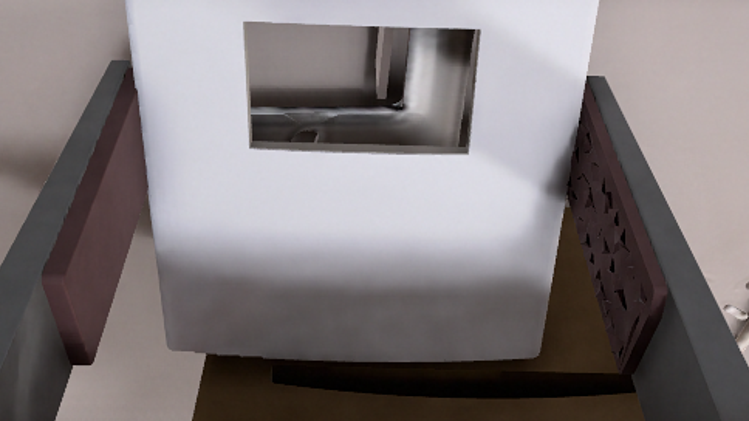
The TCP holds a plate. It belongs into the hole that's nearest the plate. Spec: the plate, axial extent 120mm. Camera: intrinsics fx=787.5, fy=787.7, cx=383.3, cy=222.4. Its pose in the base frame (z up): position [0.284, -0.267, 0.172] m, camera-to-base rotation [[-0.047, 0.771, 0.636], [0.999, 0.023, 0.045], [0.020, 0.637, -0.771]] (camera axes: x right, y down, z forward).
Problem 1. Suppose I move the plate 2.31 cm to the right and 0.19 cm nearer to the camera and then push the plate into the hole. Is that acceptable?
Not yet. Swing the plate's rear end 10° nearer to the camera, pivoting on its leading end. Then make that move, and slide it straight in.
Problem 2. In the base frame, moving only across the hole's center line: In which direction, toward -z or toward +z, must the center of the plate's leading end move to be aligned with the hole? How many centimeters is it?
0.47 cm +z
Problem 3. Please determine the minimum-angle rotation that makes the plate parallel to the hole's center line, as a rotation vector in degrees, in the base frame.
[0, 11, 0]
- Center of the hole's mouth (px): [459, 383]
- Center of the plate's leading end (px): [354, 354]
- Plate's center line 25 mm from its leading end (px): [356, 254]
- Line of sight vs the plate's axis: 52°
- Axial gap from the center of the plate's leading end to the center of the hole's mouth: 0.36 cm
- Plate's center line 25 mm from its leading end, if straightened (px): [357, 268]
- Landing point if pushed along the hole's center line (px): [354, 365]
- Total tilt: 11°
